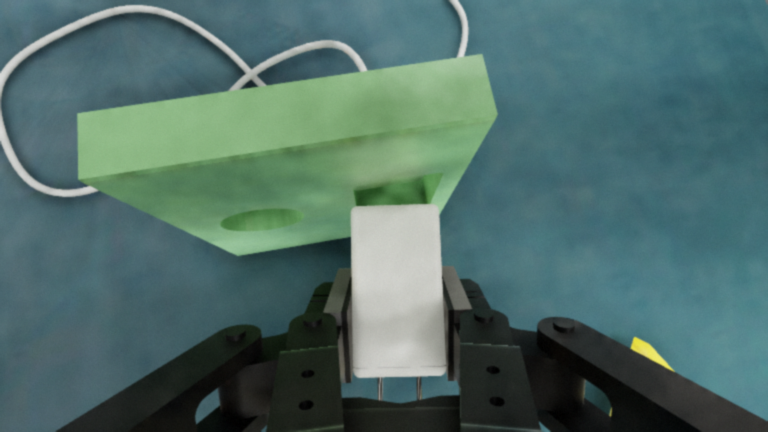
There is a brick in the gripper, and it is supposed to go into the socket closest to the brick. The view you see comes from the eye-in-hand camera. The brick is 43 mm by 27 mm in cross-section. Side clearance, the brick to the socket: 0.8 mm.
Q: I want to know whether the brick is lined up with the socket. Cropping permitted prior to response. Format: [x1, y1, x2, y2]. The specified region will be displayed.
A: [270, 62, 640, 432]
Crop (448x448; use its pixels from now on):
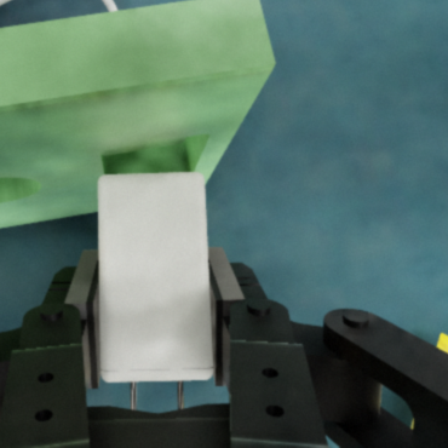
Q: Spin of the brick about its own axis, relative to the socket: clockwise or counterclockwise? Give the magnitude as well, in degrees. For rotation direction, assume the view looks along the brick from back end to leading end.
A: counterclockwise, 3°
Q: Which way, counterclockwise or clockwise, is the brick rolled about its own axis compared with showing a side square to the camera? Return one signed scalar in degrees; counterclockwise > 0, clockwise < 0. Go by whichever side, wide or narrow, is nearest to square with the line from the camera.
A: 0
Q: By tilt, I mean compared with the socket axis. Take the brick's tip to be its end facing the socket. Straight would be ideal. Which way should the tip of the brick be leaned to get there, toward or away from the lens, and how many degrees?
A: Away from the lens, 4°
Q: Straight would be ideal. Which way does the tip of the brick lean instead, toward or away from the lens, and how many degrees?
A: Toward the lens, 4°
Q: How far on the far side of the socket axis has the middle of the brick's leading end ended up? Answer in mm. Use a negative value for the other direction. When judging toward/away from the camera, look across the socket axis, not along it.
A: -1.9
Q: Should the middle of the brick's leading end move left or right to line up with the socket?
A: right
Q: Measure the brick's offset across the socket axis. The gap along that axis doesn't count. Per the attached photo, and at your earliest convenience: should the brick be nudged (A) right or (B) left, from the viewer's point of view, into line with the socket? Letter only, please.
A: A
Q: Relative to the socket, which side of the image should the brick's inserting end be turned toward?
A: Left
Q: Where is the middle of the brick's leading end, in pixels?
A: (150, 184)
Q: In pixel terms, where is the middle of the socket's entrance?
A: (152, 165)
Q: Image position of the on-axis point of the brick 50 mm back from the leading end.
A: (155, 364)
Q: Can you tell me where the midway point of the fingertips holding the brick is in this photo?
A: (153, 288)
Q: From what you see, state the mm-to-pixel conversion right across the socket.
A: 3.4
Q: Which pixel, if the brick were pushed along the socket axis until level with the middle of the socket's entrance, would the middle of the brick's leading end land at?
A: (146, 165)
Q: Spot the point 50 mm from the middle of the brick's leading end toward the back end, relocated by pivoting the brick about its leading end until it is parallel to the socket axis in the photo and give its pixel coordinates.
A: (183, 364)
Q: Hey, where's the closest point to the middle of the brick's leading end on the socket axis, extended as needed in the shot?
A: (155, 185)
